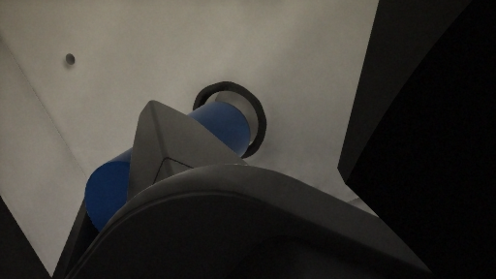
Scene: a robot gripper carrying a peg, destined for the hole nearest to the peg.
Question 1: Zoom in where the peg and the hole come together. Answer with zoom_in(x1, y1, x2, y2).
zoom_in(180, 50, 330, 200)
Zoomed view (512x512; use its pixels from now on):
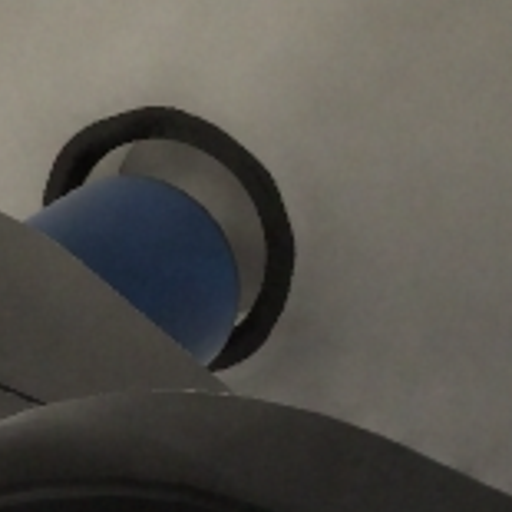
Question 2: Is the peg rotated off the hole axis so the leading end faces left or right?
Left
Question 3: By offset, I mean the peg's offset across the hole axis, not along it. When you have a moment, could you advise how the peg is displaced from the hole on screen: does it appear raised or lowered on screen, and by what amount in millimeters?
Raised, 1.5 mm
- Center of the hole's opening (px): [166, 243]
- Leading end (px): [137, 280]
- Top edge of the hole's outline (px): [165, 138]
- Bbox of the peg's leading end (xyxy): [36, 172, 241, 385]
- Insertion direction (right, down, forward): [0.38, -0.31, 0.87]
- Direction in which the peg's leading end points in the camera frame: [0.29, -0.27, 0.92]
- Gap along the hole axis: 13.0 mm
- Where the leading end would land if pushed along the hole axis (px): [207, 231]
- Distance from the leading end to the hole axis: 3.8 mm
